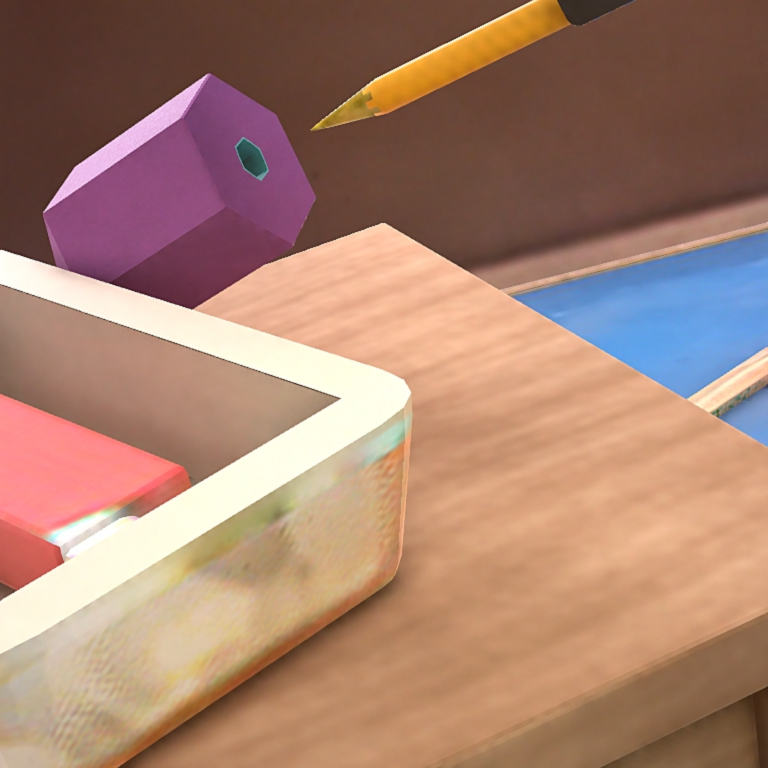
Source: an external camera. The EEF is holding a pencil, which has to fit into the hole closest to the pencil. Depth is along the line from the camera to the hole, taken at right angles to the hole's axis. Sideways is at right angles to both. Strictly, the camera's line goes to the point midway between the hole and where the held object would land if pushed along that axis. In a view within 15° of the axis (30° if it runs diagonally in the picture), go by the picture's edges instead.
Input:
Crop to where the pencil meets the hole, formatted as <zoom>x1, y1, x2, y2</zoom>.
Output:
<zoom>190, 10, 450, 270</zoom>
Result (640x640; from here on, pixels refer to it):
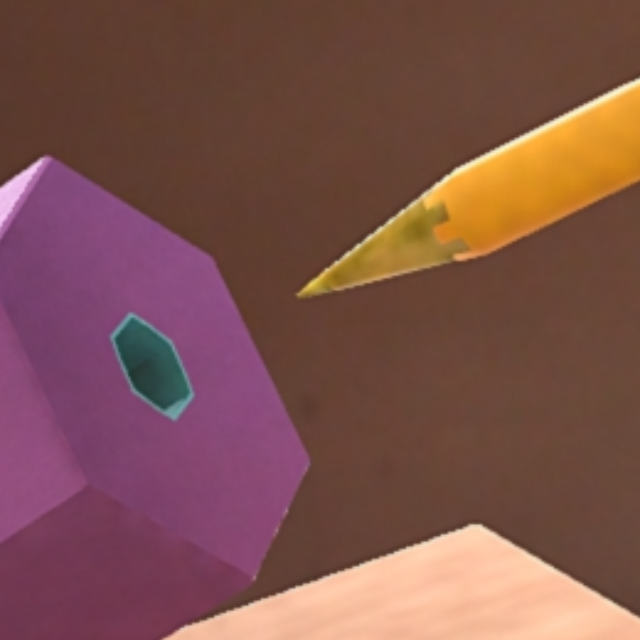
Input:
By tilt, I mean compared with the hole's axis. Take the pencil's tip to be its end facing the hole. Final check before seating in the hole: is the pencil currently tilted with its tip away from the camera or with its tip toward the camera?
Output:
It is tilted with its tip 6° toward the camera.
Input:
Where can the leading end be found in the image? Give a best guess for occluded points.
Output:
(298,296)
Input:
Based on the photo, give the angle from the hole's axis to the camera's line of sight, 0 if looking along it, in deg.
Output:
60
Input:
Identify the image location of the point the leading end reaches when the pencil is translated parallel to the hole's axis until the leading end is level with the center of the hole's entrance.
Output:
(141,399)
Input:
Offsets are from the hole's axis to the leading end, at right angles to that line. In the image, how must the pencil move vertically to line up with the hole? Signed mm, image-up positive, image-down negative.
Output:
+2.0 mm
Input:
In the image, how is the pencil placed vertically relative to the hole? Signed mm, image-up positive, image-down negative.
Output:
-2.0 mm
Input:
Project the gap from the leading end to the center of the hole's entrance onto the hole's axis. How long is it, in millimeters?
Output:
19.9 mm
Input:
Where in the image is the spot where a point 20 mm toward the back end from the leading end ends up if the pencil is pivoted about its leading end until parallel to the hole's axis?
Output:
(462,188)
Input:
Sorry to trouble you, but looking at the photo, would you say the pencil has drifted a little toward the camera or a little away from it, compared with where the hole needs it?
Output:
toward
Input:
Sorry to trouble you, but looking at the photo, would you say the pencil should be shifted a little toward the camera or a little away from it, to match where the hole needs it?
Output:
away
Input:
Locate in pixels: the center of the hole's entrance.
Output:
(152,366)
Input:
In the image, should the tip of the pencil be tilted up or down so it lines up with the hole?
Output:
down
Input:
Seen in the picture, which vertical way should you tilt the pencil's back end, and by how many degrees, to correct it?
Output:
Up, 7°
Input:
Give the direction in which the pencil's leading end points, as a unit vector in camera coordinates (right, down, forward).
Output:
[-0.85, 0.36, 0.39]
